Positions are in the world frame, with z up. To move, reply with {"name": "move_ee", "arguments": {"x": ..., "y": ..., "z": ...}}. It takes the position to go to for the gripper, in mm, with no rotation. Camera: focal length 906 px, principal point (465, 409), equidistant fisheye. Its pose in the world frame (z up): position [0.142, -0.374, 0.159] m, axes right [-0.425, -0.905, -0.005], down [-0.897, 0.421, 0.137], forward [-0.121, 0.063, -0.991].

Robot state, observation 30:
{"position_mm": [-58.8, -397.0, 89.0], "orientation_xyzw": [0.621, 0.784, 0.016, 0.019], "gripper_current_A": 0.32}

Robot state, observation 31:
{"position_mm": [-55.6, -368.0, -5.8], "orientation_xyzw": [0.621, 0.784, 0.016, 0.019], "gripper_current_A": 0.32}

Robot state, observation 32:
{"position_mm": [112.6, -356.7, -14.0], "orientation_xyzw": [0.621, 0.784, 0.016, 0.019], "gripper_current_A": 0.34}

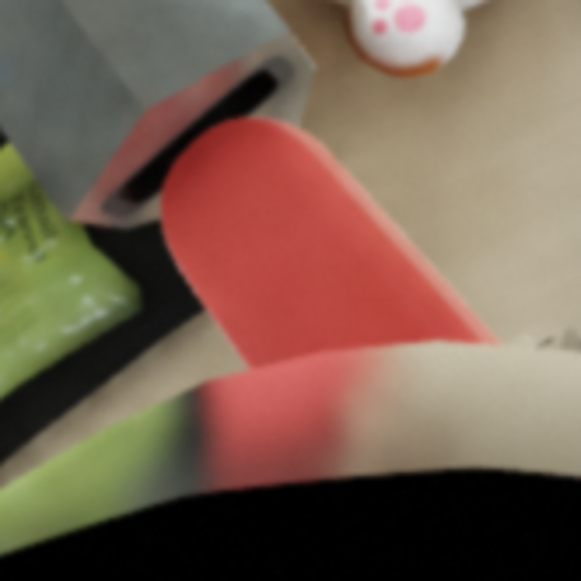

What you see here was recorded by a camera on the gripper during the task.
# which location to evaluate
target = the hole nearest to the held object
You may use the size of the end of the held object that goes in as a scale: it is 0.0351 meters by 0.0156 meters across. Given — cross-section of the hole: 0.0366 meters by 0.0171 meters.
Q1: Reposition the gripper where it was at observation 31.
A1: {"name": "move_ee", "arguments": {"x": -55.6, "y": -368.0, "z": -5.8}}
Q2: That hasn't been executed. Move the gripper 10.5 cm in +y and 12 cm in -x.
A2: {"name": "move_ee", "arguments": {"x": -7.4, "y": -251.7, "z": -14.0}}
